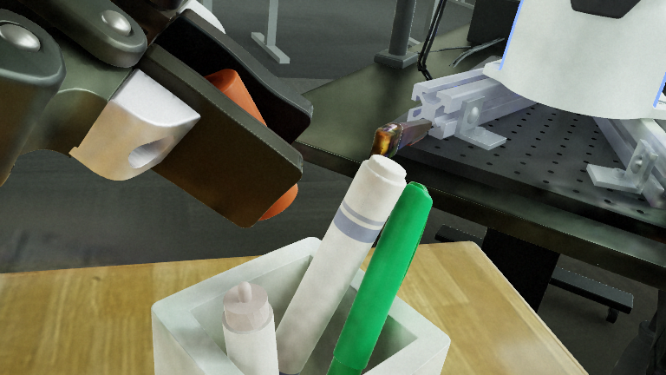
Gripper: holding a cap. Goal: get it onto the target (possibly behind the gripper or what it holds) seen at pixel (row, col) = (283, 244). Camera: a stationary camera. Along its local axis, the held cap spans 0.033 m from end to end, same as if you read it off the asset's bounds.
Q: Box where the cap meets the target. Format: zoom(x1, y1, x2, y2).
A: zoom(180, 170, 350, 340)
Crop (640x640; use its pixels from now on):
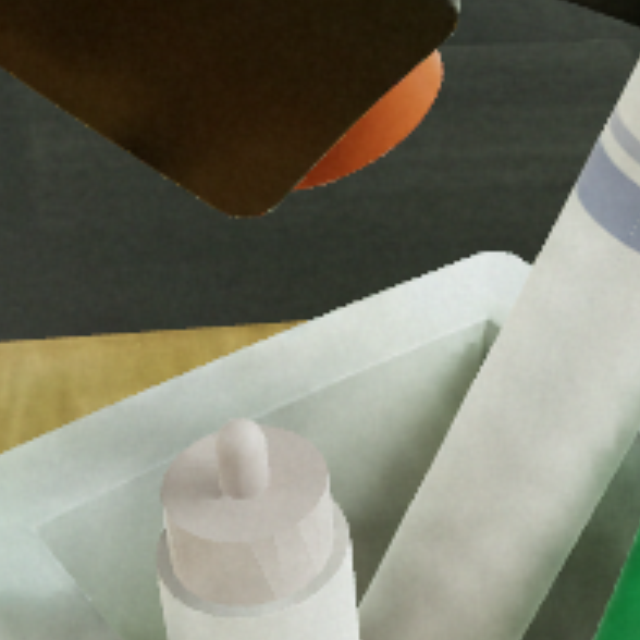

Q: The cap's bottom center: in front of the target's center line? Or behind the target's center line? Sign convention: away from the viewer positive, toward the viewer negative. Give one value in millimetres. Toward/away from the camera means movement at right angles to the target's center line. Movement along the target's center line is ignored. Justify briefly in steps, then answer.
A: Bottom at x=333, y=110, target at x=241, y=426
Gap along the axis ≈ 25.3 mm
Pushed straight on, it lands at x=310, y=410
Its miss has a component of 18.8 px away from the viewer
Scale that way ≈ 9.05 px/mm
Offset = 18.8 / 9.05 = 2.1 mm
So: 2.1

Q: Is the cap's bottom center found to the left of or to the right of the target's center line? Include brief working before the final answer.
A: Bottom at x=333, y=110, target at x=241, y=426
Gap along the axis ≈ 25.3 mm
Pushed straight on, it lands at x=310, y=410
Its miss has a component of 67.2 px to the right
Scale that way ≈ 14.06 px/mm
Offset = 67.2 / 14.06 = 4.8 mm
So: right

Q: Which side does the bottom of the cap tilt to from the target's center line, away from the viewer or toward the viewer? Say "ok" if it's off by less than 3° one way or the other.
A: away

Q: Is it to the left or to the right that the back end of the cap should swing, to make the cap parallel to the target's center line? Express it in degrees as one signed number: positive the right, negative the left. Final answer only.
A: 28
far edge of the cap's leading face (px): x=331, y=44
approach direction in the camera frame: [-0.12, 0.87, 0.48]
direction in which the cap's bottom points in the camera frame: [0.35, 0.75, 0.56]
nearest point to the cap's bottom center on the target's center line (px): x=258, y=122
